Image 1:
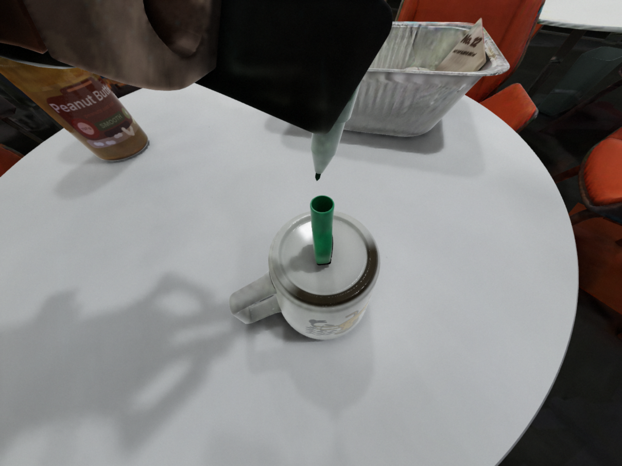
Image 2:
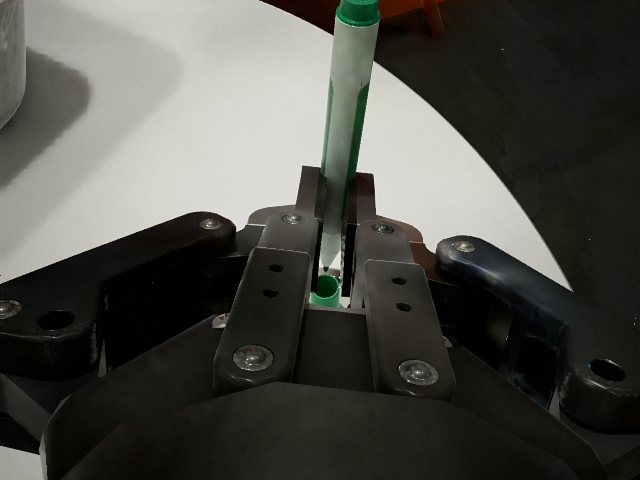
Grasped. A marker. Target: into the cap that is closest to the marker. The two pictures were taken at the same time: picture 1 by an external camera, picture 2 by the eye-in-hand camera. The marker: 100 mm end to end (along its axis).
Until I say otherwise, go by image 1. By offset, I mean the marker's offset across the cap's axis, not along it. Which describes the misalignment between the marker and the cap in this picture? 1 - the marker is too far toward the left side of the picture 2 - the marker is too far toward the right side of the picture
1

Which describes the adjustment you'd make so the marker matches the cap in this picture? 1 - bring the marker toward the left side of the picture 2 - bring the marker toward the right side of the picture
2

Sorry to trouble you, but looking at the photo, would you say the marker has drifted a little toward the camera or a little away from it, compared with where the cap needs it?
toward

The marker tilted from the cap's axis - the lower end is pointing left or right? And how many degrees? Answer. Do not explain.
Left, 9.7°

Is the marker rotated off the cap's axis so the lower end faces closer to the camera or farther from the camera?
Farther
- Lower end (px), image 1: [316, 181]
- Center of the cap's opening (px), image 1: [322, 203]
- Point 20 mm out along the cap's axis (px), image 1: [322, 165]
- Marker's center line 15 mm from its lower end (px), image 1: [324, 145]
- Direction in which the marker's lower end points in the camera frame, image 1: [-0.13, 0.49, 0.86]
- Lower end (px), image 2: [325, 272]
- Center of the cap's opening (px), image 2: [324, 286]
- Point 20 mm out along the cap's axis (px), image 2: [324, 257]
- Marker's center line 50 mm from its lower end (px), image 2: [339, 162]
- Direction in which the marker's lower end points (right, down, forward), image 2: [-0.07, 0.67, 0.74]
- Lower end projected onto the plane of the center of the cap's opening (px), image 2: [325, 292]
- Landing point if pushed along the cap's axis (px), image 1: [317, 205]
